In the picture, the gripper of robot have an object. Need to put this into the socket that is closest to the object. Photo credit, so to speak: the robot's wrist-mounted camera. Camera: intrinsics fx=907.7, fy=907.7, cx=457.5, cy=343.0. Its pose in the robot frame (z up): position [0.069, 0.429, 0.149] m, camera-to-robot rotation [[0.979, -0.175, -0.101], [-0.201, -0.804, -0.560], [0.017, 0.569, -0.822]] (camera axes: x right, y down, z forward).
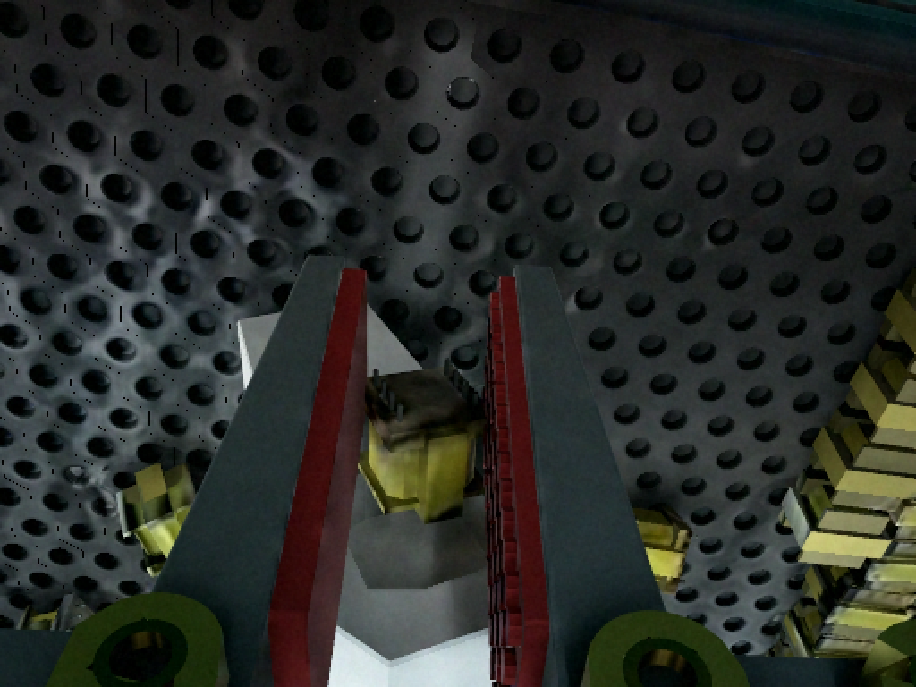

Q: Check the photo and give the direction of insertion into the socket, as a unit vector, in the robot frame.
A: [-0.25, -0.97, 0.00]
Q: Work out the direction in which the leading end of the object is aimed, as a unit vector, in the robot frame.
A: [-0.26, -0.96, 0.14]
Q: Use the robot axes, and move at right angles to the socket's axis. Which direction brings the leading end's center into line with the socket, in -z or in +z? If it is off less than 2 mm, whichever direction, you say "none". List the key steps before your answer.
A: Move right ≈ -0.2 mm, along [0.97, -0.25, 0.00]
Move away from the camera ≈ -5.4 mm, along [0.00, 0.00, -1.00]
z: -0.2 × 0.0 + -5.4 × -1.0 = 5.4 mm
Final answer: +z
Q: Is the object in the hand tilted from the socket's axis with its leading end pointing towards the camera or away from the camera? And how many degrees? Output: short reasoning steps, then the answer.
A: Leading end at (419, 483)
10 mm back along its center line: (422, 422)
If it were straight, that would be at (421, 428)
The difference has a component of 6.6 px away from the camera
At about 4.77 px/mm, that's 6.6 / 4.77 = 1.4 mm
Its tail end leans asin(1.4 / 10) = 8° that way, so its leading end points towards the camera
Final answer: towards, 8°
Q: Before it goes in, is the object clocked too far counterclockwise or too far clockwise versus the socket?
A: clockwise
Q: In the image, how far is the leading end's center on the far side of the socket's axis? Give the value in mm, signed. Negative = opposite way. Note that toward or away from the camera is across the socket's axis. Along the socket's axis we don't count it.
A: 5.4
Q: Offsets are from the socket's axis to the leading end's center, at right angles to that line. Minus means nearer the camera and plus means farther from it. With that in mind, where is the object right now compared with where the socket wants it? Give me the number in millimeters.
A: +5.4 mm
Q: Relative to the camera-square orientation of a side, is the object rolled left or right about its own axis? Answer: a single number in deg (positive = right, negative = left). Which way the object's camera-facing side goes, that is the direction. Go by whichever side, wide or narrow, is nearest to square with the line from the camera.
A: 22
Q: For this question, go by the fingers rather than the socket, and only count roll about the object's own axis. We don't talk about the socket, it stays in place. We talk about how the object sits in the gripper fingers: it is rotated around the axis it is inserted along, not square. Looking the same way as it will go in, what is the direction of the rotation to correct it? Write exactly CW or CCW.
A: CW
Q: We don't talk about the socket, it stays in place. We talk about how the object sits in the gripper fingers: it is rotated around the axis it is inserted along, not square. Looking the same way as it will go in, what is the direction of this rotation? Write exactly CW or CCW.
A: CCW
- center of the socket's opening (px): (417, 518)
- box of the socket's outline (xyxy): [327, 458, 509, 589]
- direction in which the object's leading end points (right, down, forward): [-0.06, 0.89, 0.45]
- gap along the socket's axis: 1.3 mm
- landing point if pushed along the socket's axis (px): (419, 490)
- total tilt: 8°
